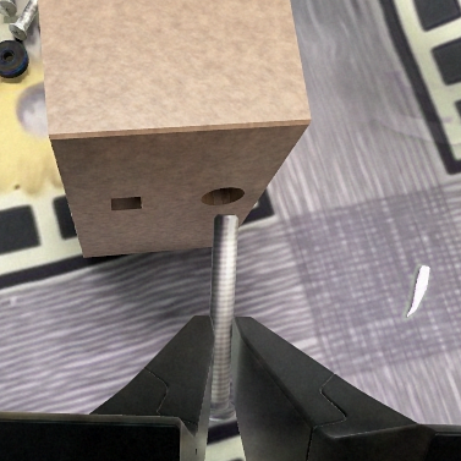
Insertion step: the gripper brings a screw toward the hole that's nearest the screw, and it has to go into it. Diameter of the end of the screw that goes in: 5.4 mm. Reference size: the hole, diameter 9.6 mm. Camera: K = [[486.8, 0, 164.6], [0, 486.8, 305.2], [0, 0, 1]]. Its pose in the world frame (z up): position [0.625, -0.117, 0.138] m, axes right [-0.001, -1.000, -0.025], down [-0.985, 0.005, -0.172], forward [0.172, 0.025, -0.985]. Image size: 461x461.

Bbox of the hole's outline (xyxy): [200, 187, 244, 205]
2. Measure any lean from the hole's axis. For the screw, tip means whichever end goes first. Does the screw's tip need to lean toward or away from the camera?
It needs to lean away from the camera.
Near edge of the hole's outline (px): x=221, y=188
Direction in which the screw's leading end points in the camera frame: [0.02, -0.97, -0.24]
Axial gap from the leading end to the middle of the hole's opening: 4.2 mm
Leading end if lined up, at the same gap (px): x=225, y=214
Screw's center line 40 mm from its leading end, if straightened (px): x=252, y=398
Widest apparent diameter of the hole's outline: 45 px
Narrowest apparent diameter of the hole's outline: 16 px
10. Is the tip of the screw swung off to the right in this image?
Yes.
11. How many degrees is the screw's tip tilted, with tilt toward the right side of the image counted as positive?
11°
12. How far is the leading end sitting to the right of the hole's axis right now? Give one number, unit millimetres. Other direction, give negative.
0.2
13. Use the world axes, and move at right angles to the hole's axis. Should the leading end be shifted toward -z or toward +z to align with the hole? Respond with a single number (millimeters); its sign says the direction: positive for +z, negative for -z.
0.1
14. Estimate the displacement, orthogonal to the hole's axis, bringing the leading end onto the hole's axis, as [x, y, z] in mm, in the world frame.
[0.0, 0.2, 0.1]
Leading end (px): x=226, y=214
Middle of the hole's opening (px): x=222, y=196
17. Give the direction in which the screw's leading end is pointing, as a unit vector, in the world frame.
[0.91, -0.03, 0.41]
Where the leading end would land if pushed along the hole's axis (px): x=223, y=196
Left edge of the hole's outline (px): x=200, y=200
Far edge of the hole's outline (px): x=223, y=204
